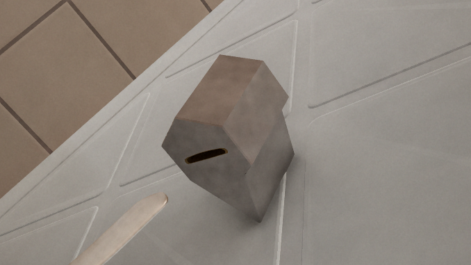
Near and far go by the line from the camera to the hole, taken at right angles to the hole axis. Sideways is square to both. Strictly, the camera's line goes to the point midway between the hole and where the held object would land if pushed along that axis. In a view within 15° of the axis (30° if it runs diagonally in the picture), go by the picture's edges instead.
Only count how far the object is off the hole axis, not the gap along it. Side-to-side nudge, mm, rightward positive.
4.8 mm
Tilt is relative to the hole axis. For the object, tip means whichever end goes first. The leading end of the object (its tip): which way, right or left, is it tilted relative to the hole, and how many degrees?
Right, 14.3°
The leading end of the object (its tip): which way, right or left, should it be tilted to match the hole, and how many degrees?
Left, 14.3°
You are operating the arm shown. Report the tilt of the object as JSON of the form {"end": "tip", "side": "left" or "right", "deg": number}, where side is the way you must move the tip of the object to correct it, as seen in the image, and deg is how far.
{"end": "tip", "side": "left", "deg": 14.3}
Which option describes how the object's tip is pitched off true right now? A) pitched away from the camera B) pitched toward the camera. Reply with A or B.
B
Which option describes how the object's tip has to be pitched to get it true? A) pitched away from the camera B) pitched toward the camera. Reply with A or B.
A
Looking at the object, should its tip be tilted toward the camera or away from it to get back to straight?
away
